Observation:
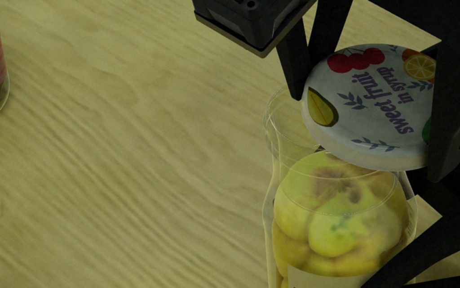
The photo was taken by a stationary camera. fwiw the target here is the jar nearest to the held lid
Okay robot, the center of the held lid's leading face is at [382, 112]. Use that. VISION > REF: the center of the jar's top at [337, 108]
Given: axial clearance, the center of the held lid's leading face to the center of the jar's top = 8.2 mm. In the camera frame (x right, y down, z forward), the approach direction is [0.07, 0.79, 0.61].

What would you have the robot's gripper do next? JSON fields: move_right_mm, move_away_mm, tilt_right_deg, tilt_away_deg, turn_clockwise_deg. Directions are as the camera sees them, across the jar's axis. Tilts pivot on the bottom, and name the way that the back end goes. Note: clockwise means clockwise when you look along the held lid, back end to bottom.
{"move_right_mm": -16.7, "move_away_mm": 14.2, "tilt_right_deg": -7, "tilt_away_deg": 7, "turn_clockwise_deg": 0}
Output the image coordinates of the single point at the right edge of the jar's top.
[409, 107]
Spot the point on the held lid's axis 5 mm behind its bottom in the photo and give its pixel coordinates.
[384, 102]
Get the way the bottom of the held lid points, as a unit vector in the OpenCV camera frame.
[-0.05, 0.70, 0.71]
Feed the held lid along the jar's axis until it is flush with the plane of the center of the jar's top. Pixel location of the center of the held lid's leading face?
[382, 130]
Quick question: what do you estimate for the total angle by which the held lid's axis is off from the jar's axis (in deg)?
10
